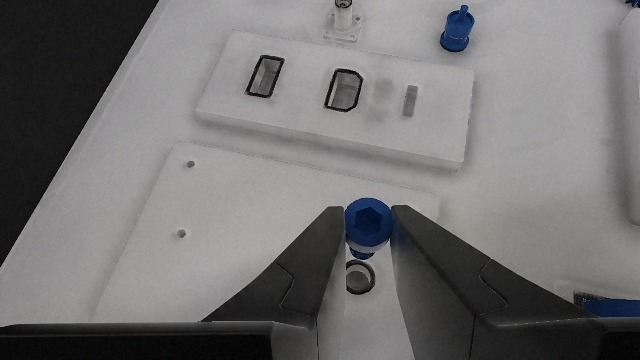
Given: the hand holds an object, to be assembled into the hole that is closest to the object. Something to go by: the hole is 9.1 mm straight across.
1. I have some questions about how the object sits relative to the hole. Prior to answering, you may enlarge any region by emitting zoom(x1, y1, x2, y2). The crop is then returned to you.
zoom(280, 170, 430, 320)
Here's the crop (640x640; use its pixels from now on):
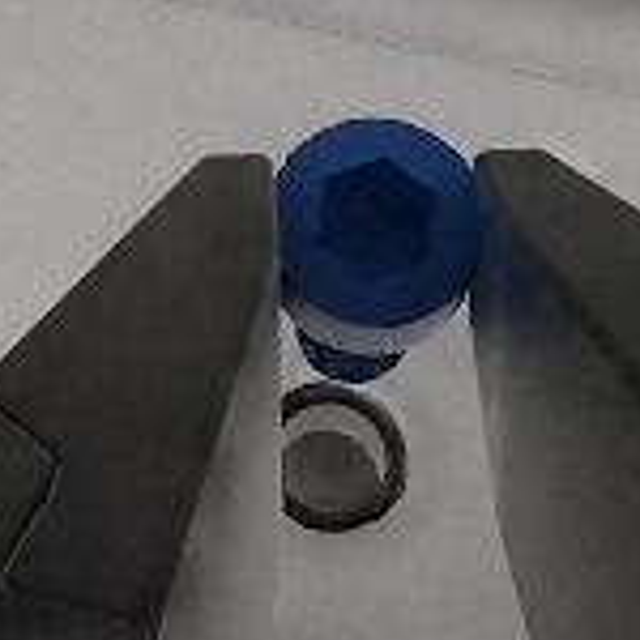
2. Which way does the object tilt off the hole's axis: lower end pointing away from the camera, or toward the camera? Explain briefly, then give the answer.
Lower end at (352, 328)
20 mm back along its center line: (368, 254)
If it were straight, that would be at (369, 222)
The difference has a component of 31.2 px toward the camera
At about 15.51 px/mm, that's 31.2 / 15.51 = 2.0 mm
Its upper end leans asin(2.0 / 20) = 6° that way, so its lower end points away from the camera
So: Away
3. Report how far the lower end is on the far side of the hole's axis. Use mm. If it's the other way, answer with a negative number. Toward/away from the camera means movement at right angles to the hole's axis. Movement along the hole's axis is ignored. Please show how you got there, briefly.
Lower end at (352, 328), hole at (330, 456)
Gap along the axis ≈ 28.1 mm
Pushed straight in, it lands at (335, 437)
Its miss has a component of 19.7 px away from the camera
Scale that way ≈ 11.84 px/mm
Offset = 19.7 / 11.84 = 1.7 mm
So: 1.7
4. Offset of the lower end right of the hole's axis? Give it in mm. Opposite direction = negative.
0.2
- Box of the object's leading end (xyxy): [296, 273, 409, 385]
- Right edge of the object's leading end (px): (409, 338)
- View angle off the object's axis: 13 deg
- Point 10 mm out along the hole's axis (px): (335, 422)
